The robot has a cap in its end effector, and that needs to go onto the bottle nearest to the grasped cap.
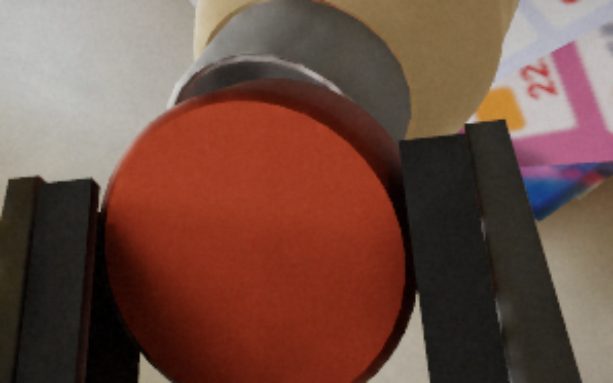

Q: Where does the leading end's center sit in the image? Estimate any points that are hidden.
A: (277, 218)
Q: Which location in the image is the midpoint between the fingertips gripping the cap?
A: (257, 185)
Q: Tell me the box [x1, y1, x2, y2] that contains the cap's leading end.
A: [145, 78, 423, 359]
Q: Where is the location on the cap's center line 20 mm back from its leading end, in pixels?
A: (246, 254)
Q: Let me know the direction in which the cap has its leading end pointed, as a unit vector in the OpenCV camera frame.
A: [0.31, 0.00, 0.95]
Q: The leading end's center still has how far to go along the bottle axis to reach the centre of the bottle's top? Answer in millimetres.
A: 11.3 mm
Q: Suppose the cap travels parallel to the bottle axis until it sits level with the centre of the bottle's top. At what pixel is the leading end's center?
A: (300, 173)
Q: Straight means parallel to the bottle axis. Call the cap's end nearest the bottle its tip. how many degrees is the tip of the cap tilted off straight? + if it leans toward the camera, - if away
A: -26°
